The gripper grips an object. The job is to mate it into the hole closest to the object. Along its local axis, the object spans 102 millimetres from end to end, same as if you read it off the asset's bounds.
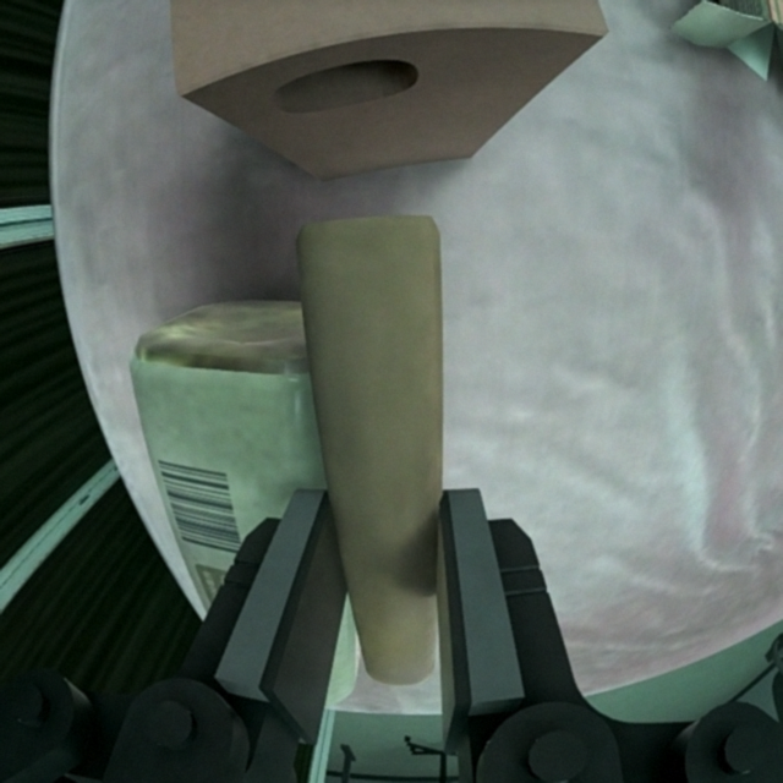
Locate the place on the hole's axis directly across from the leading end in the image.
(370,219)
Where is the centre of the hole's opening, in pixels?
(345,87)
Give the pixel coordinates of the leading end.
(366,220)
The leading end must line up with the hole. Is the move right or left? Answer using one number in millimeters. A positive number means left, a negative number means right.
0
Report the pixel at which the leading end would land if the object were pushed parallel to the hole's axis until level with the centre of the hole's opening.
(341,88)
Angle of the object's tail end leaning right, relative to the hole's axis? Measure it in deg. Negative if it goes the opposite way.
-7.0
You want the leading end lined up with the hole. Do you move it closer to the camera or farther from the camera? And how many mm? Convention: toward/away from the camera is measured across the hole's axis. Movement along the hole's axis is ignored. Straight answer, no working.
0 mm
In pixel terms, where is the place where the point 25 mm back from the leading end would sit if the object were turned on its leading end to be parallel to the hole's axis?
(400,401)
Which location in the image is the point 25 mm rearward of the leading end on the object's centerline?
(379,404)
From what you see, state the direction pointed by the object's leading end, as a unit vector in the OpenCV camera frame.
[-0.05, -0.92, -0.38]
